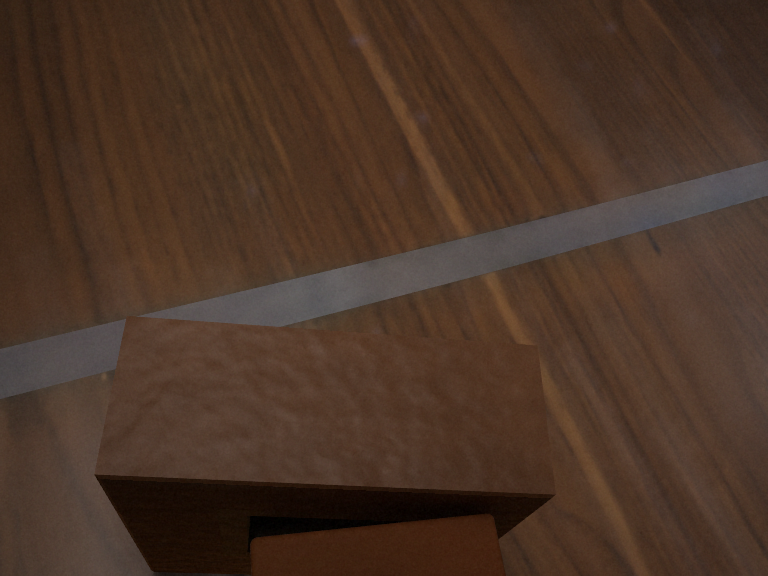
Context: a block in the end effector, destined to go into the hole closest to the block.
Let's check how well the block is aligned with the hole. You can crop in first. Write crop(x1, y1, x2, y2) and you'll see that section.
crop(220, 106, 690, 576)
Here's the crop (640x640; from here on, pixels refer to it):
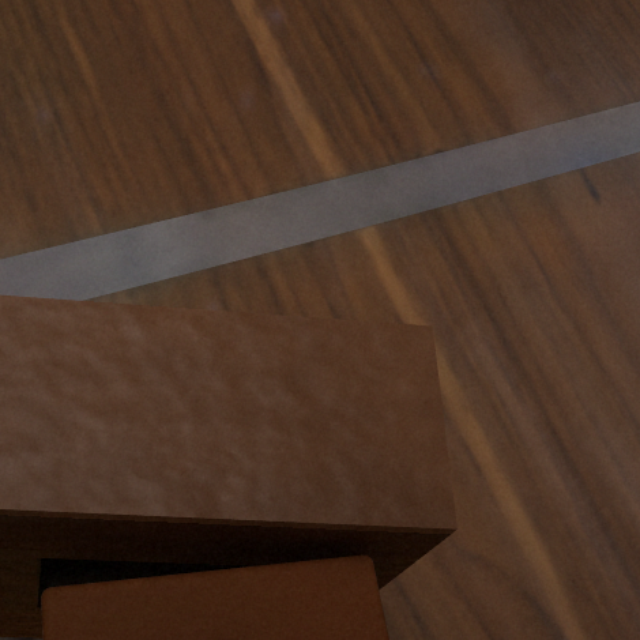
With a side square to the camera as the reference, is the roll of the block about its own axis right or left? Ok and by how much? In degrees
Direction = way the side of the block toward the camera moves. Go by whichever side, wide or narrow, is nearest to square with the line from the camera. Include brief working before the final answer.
Across its leading end, its midline runs from [41, 616] to [343, 583]
Square to the camera, that would run from [43, 621] to [347, 577]
So it's rolled about 9° right
Answer: Right, 9°
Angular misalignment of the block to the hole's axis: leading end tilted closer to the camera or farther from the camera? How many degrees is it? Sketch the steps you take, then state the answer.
If it were straight, the block would be seen about 78° from end-on
It's seen about 78° from end-on
Its rear end leans 78 - 78 = 0°
Answer: 0°
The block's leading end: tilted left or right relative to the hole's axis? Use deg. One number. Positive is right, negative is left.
-8
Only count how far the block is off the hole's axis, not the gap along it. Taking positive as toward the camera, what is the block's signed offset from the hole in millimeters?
+17.5 mm
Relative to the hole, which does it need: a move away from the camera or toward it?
away
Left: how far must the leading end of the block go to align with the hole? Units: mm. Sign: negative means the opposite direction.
2.8
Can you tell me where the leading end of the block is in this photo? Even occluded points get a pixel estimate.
[196, 599]
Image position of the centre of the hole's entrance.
[181, 590]
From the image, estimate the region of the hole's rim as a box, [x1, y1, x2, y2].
[36, 557, 348, 616]
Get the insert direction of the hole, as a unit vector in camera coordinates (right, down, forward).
[0.00, -0.86, 0.52]
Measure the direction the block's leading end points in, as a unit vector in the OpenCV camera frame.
[-0.14, -0.85, 0.52]
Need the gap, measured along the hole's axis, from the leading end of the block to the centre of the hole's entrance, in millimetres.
5.3 mm
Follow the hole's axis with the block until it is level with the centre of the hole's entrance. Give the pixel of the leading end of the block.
[197, 567]
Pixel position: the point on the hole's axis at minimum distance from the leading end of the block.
[180, 619]
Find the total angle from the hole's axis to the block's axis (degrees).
8°
